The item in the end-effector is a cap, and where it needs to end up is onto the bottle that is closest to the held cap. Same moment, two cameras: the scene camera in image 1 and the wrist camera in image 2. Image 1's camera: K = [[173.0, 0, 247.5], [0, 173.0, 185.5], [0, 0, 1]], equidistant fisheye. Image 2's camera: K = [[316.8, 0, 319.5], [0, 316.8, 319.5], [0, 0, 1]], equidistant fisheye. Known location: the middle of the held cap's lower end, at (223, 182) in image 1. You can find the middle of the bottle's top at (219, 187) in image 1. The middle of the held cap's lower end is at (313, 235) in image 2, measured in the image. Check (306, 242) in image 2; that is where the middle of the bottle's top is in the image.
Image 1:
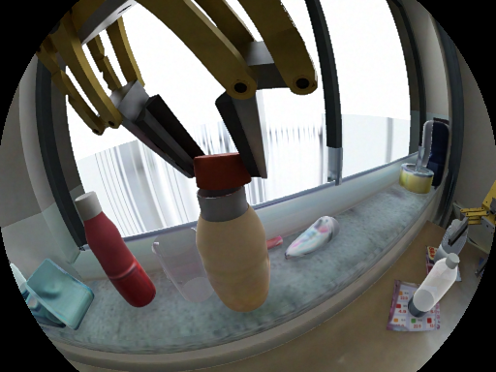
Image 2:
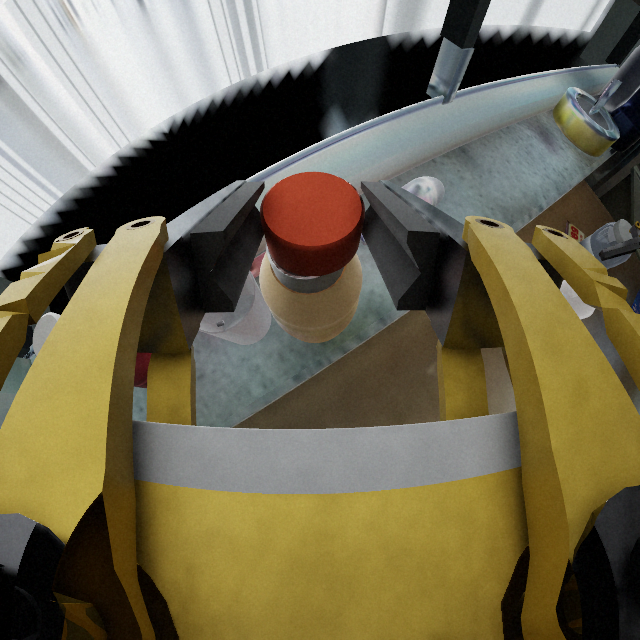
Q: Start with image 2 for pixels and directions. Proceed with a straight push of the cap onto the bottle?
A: No. Tilt the cap's back end 7.9° nearer to the camera, pivoting on its leading end. Shift the cap 3 mm to the left and 2 mm nearer to the camera. Then slide it straight on.
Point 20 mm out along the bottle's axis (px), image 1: (214, 160)
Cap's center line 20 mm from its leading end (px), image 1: (221, 154)
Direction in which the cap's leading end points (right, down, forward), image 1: [0.07, 0.97, 0.24]
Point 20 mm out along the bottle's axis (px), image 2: (303, 219)
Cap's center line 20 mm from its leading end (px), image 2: (312, 205)
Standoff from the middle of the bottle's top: 3 mm
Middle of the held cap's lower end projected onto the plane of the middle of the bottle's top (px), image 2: (313, 238)
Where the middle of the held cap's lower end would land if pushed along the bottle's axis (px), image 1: (224, 186)
